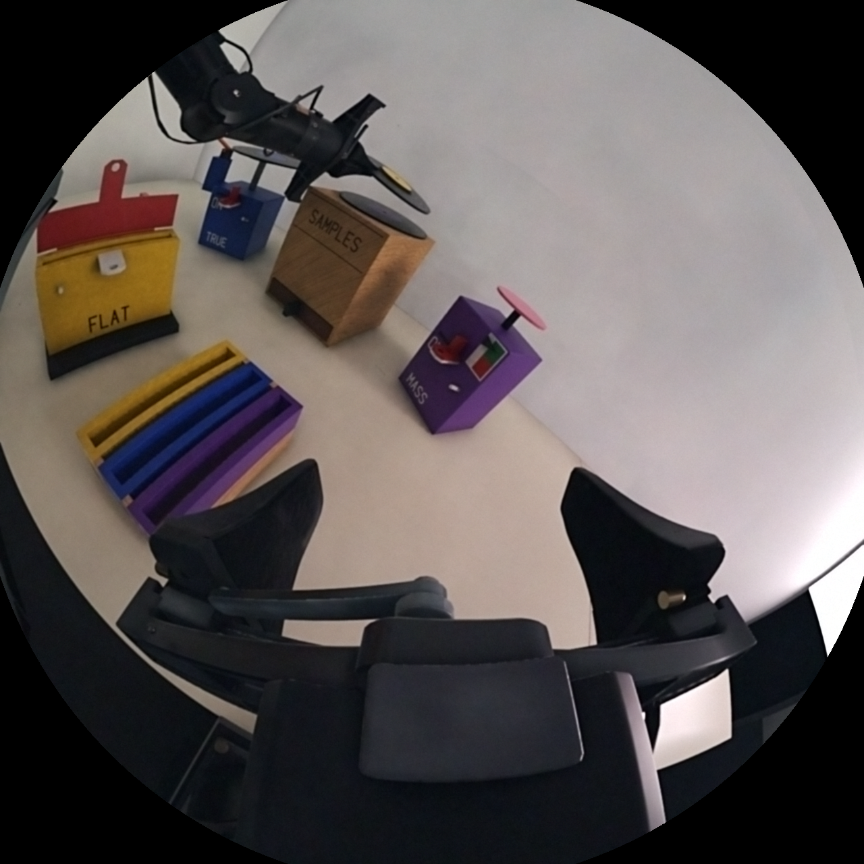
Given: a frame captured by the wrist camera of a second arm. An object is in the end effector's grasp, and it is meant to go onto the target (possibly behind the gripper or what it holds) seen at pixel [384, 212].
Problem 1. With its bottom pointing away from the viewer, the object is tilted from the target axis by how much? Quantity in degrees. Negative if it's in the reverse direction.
5
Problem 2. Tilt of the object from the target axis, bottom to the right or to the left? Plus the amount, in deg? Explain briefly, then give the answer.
Bottom at [392, 182]
10 mm back along its center line: [397, 177]
If it were straight, that would be at [396, 177]
The difference has a component of 1.4 px to the right
At about 0.66 px/mm, that's 1.4 / 0.66 = 2.1 mm
Its back end leans asin(2.1 / 10) = 12° that way, so its bottom points to the left
Answer: left, 12°
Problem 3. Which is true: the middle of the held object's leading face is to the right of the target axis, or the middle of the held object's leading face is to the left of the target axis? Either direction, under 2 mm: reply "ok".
left
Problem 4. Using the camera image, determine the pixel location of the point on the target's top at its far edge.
[387, 206]
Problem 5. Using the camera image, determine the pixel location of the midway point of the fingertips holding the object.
[371, 168]
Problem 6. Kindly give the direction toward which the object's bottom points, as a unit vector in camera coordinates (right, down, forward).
[-0.71, 0.43, 0.55]
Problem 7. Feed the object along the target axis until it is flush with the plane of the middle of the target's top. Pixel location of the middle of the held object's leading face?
[377, 206]
